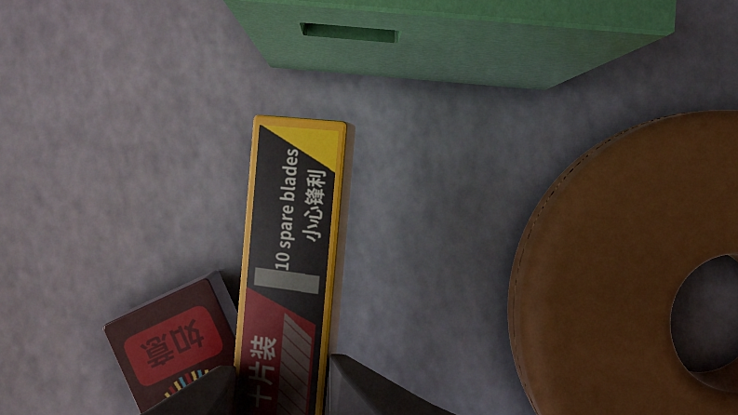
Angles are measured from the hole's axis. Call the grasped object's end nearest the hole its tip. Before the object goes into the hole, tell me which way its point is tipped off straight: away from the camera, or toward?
Toward
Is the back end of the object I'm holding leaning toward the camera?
No.
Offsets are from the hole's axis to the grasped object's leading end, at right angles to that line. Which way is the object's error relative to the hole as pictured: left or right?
Left
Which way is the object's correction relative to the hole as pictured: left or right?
Right
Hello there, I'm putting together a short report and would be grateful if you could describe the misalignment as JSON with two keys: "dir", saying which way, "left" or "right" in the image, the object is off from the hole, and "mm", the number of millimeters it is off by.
{"dir": "left", "mm": 6.0}
